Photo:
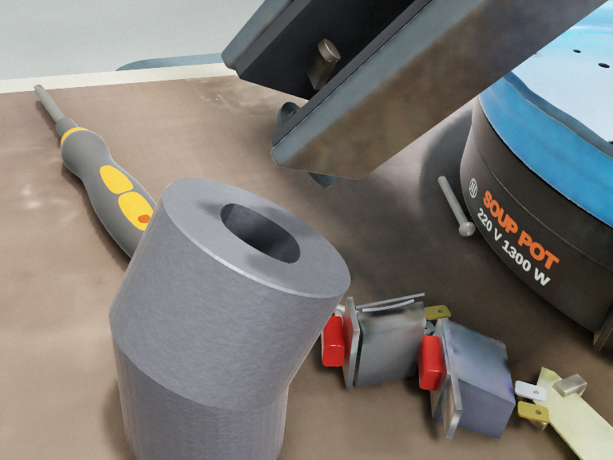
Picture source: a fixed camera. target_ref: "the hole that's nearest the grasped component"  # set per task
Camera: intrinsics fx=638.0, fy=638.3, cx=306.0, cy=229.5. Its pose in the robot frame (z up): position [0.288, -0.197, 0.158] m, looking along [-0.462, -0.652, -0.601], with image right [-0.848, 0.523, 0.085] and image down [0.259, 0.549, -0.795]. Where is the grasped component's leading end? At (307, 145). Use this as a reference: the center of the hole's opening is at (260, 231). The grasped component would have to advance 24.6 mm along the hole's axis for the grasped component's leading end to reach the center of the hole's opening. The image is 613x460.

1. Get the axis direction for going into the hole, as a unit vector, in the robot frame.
[0.46, 0.00, -0.89]

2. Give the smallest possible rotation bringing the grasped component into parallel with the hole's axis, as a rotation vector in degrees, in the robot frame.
[21, 10, 11]

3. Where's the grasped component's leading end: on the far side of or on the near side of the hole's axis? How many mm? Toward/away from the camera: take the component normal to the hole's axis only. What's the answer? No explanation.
0.3 mm to the far side

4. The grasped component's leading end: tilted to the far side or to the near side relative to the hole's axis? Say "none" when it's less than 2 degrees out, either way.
Far side

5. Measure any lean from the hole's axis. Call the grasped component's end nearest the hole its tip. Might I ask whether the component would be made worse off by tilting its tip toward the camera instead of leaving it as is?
No

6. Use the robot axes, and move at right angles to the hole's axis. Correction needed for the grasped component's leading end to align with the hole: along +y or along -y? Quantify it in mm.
0.2 mm +y

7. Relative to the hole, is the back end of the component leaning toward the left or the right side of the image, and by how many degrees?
Toward the right side, 23 degrees

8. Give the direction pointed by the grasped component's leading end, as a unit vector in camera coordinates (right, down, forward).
[-0.75, 0.51, 0.43]

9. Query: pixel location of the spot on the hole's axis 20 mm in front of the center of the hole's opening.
(298, 162)

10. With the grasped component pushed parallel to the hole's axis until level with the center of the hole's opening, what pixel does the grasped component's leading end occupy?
(261, 231)

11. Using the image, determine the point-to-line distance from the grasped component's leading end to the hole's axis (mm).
0.3
